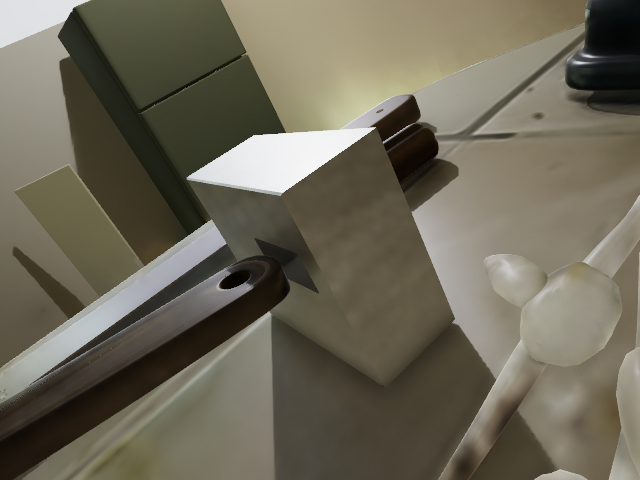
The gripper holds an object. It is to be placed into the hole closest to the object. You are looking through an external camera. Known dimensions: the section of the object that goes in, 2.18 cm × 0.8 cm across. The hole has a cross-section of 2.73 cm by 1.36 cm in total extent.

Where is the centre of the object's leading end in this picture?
(278, 268)
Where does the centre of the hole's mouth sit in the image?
(284, 263)
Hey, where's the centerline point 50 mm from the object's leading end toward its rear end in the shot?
(108, 374)
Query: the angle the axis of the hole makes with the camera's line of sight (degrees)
74°
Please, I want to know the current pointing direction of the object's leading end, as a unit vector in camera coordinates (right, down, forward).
[0.78, -0.48, 0.41]
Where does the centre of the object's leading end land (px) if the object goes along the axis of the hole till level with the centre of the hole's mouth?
(284, 263)
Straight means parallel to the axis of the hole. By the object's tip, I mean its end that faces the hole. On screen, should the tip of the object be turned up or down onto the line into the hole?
up
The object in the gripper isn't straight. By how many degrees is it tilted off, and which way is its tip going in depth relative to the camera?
3°, tip away from the camera
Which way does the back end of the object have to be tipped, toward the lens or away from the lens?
Away from the lens
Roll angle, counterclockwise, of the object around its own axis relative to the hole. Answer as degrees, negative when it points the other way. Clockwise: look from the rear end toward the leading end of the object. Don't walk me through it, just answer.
-1
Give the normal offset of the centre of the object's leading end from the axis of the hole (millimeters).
0.3 mm
